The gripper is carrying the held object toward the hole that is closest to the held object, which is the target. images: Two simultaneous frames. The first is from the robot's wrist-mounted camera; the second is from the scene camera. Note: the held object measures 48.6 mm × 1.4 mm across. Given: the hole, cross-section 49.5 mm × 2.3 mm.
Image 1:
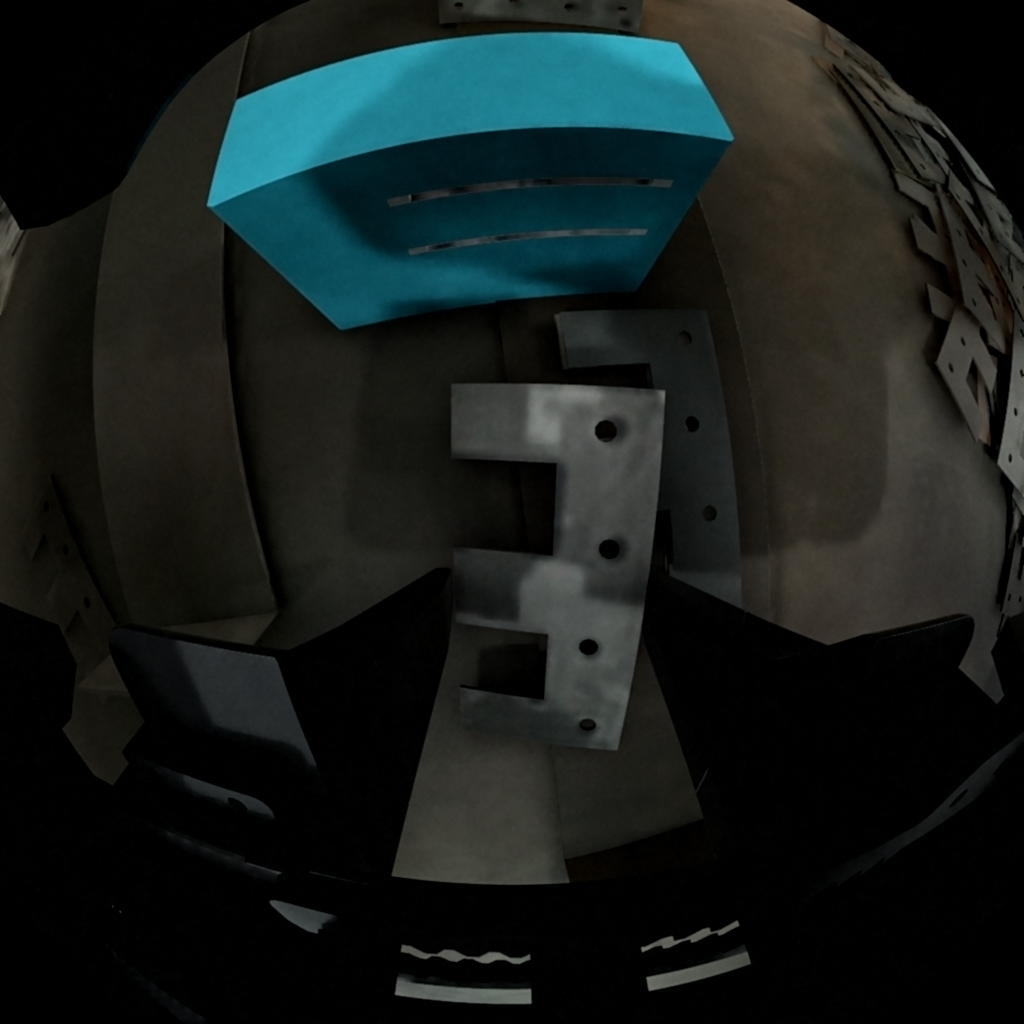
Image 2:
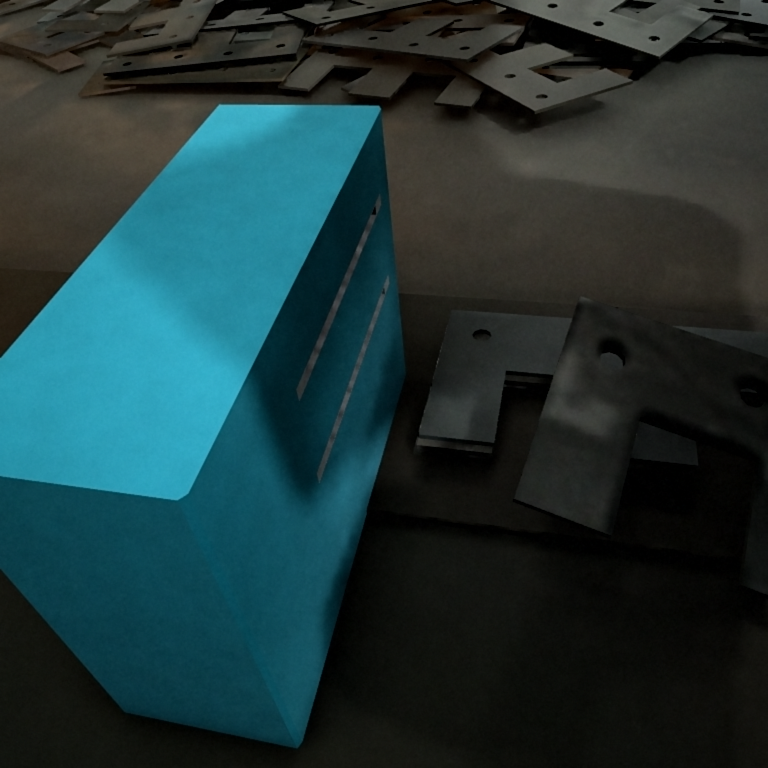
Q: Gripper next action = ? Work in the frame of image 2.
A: Swing the held object's rear end 15° up in the image and 3° toward the camera, pivoting on its leading end. Roll it 13° clockwise, as seen from its rear end. Move the held object 1.8 mm up in the image and 2.5 mm toward the camera. Then slide it straight in.
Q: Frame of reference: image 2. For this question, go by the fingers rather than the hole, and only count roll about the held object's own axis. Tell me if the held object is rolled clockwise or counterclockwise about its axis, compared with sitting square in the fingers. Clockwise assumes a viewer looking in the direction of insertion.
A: counterclockwise
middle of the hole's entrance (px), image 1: [530, 235]
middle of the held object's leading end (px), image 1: [555, 384]
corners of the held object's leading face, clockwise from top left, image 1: [451, 383], [665, 390], [664, 390], [453, 383]
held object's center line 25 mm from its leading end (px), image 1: [552, 493]
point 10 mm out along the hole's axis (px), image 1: [536, 269]
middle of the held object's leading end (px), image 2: [548, 390]
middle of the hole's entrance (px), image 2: [358, 364]
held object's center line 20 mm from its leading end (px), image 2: [650, 426]
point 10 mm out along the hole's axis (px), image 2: [406, 368]
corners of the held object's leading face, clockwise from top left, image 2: [579, 295], [514, 498], [512, 501], [578, 299]
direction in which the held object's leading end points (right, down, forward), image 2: [-0.93, -0.34, 0.15]
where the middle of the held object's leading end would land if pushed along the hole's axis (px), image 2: [360, 373]
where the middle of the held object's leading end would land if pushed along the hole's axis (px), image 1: [532, 241]
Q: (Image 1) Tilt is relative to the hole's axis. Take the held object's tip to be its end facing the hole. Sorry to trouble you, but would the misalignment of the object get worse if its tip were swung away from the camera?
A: No
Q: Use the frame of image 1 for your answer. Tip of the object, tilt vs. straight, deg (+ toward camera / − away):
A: 12°
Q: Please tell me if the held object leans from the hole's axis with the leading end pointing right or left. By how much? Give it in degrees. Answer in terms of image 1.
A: 10° right
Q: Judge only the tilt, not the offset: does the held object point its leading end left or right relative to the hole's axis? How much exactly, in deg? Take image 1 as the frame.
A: 10° right
